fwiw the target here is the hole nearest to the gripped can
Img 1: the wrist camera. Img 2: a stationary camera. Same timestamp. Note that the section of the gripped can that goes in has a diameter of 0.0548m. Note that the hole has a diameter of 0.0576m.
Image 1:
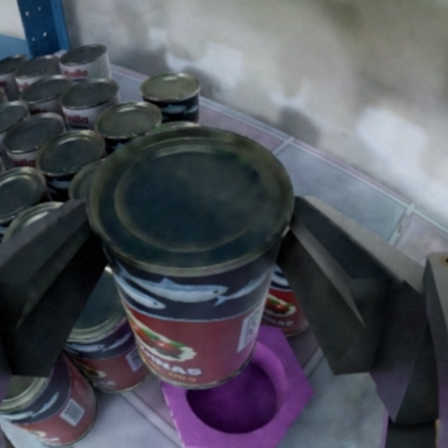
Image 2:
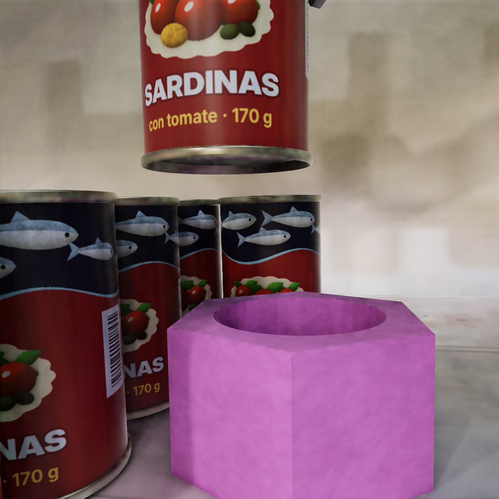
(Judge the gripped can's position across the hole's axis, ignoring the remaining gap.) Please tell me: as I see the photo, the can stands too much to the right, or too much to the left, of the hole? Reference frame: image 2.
Too much to the left

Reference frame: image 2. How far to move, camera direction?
4.0 mm away from the camera.

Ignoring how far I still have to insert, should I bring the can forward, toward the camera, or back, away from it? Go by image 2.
I should bring it back.

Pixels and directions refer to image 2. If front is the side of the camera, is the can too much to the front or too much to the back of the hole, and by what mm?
Too much to the front, 4.0 mm.
